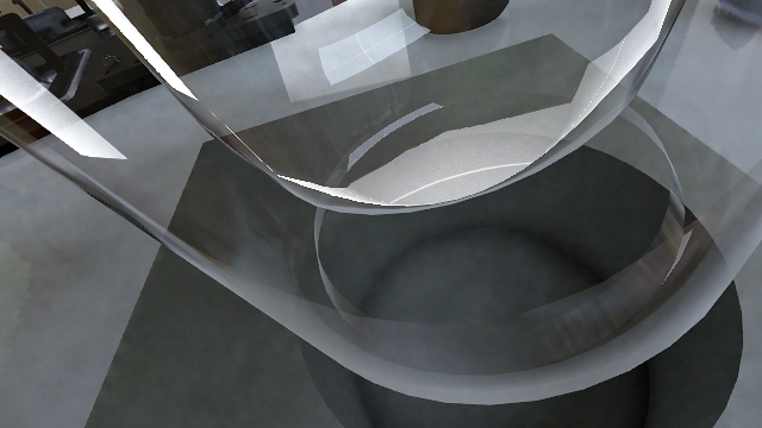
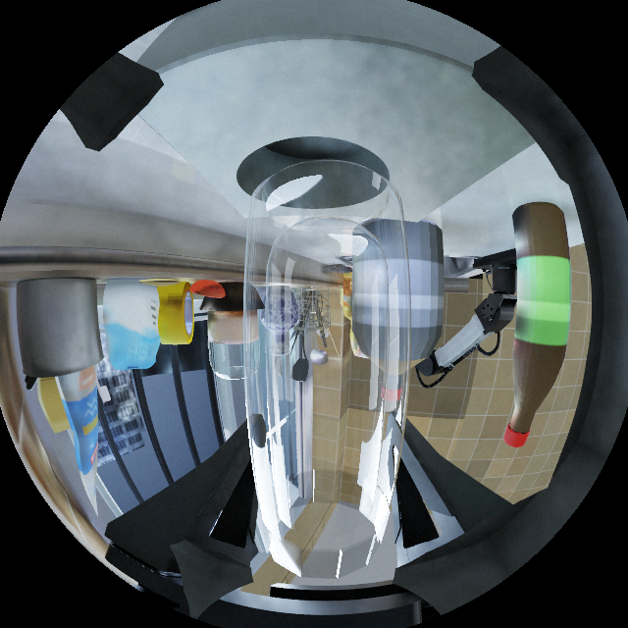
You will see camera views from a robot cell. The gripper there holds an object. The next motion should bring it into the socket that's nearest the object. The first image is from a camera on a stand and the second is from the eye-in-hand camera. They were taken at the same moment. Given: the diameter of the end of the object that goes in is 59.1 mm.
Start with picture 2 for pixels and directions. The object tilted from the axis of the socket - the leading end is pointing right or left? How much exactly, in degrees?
Left, 1 degree

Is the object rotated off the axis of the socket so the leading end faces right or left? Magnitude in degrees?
Left, 1 degree

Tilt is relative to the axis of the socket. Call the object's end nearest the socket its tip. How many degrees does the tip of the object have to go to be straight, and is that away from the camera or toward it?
7°, toward the camera

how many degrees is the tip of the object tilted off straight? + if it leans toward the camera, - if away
-7°

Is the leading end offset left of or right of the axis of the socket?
Right

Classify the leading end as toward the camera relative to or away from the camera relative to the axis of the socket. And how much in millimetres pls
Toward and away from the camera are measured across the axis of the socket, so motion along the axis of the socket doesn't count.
Away, 0.3 mm
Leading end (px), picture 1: [465, 195]
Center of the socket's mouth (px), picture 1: [476, 252]
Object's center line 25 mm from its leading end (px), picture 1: [416, 35]
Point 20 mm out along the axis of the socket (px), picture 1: [468, 156]
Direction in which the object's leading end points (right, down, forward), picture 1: [0.37, 0.62, 0.69]
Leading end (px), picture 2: [325, 199]
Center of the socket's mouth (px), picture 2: [312, 182]
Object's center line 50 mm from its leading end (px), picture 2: [327, 325]
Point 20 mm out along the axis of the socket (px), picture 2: [312, 226]
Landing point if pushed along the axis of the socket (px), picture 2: [325, 183]
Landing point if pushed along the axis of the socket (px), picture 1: [468, 227]
